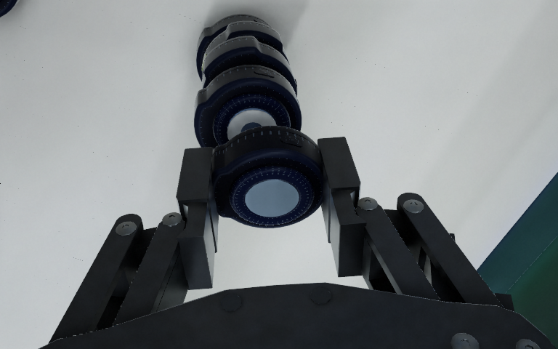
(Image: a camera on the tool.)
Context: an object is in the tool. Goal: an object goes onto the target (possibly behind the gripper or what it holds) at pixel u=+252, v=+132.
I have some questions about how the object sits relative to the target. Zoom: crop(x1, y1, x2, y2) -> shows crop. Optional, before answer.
crop(170, 90, 340, 260)
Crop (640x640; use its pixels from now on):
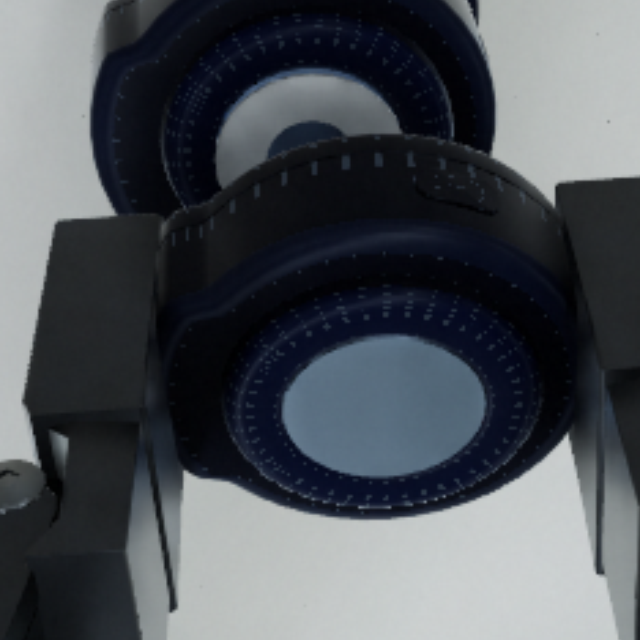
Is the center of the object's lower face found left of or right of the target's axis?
Right
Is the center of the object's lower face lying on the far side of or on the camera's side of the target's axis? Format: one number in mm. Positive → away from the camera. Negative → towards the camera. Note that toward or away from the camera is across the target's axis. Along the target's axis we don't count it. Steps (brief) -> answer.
Leading end at [362, 287], target at [310, 160]
Gap along the axis ≈ 10.0 mm
Pushed straight on, it lands at [349, 213]
Its miss has a component of 58.3 px away from the camera
Scale that way ≈ 11.28 px/mm
Offset = 58.3 / 11.28 = 5.2 mm
Answer: 5.2
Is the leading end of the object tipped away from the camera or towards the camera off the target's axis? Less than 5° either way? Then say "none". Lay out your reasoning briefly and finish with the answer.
Leading end at [362, 287]
10 mm back along its center line: [369, 388]
If it were straight, that would be at [376, 370]
The difference has a component of 17.6 px away from the camera
At about 11.6 px/mm, that's 17.6 / 11.6 = 1.5 mm
Its rear end leans asin(1.5 / 10) = 9° that way, so its leading end points towards the camera
Answer: Towards
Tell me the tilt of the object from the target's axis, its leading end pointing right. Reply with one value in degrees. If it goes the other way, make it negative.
4
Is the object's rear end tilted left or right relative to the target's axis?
Left
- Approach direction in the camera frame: [-0.11, -0.58, 0.81]
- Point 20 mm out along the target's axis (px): [333, 315]
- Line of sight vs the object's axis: 44°
